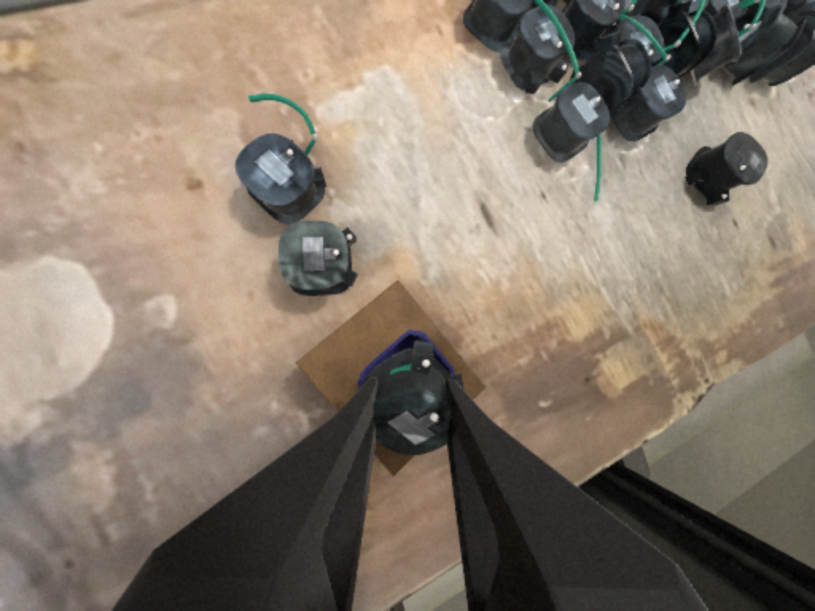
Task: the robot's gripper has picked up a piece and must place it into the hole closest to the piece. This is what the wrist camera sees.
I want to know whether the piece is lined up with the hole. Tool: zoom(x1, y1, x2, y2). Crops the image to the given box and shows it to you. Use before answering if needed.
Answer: zoom(330, 300, 510, 480)
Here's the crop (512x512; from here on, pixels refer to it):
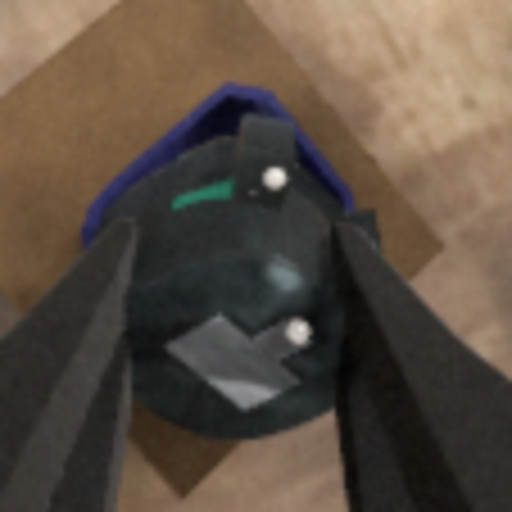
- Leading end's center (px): (243, 235)
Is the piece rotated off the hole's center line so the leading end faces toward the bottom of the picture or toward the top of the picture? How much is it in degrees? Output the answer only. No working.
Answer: 34° up
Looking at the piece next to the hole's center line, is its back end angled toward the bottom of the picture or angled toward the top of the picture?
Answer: Down
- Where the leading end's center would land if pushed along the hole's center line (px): (229, 218)
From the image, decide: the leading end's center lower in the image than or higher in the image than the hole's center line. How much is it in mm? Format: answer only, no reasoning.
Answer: 2.9 mm higher
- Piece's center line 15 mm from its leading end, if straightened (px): (263, 258)
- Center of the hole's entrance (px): (230, 236)
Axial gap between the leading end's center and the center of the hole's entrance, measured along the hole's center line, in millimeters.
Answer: Hard to tell at this size: about 1 to 15 mm. A closer look would help.
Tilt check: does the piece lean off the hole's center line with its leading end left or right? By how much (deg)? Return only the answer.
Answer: 9° right
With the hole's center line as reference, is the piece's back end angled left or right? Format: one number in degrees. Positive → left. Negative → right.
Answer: +9
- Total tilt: 35°
